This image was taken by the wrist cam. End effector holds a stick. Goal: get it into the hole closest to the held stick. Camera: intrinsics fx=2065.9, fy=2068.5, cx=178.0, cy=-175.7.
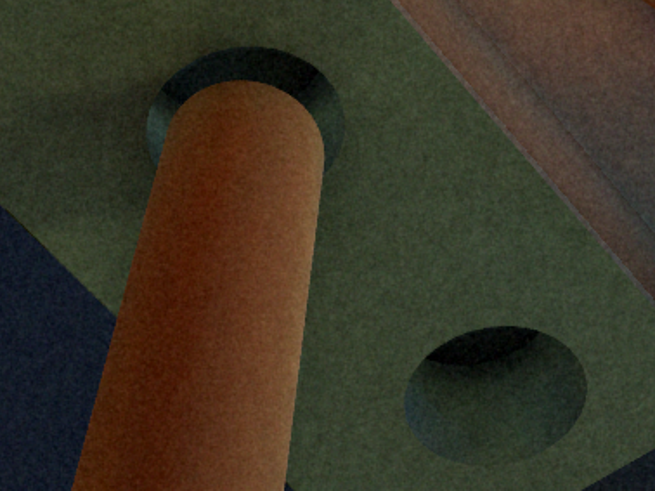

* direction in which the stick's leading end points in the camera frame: [0.12, -0.36, 0.93]
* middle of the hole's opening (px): (245, 130)
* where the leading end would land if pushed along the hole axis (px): (242, 127)
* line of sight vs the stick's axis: 30°
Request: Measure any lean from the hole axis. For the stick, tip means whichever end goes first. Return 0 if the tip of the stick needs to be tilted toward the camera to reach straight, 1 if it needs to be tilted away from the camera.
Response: 0
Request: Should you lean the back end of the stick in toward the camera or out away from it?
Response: away
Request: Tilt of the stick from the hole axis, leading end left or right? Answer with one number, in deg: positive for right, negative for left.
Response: +8
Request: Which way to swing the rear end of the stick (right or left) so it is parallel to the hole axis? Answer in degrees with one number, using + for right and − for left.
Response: +8
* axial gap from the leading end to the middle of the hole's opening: 3.6 mm
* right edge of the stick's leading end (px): (324, 146)
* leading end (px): (244, 149)
